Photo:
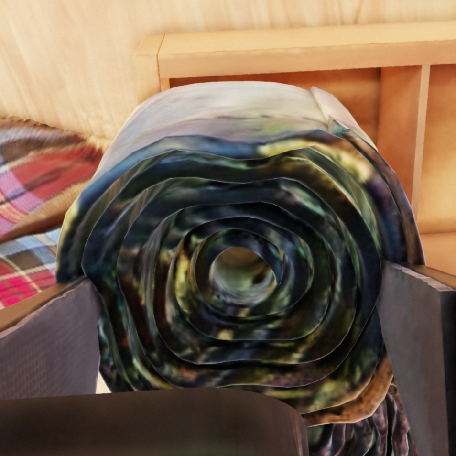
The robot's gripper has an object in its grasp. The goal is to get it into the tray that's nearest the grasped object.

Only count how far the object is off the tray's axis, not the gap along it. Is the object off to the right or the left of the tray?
It's off to the left.
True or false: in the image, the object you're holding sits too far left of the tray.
True
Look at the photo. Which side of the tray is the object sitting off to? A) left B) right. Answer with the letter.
A
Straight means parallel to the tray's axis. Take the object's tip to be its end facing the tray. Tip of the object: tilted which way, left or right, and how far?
3° to the right
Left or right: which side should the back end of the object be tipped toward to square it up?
Right
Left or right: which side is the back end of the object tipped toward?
Left
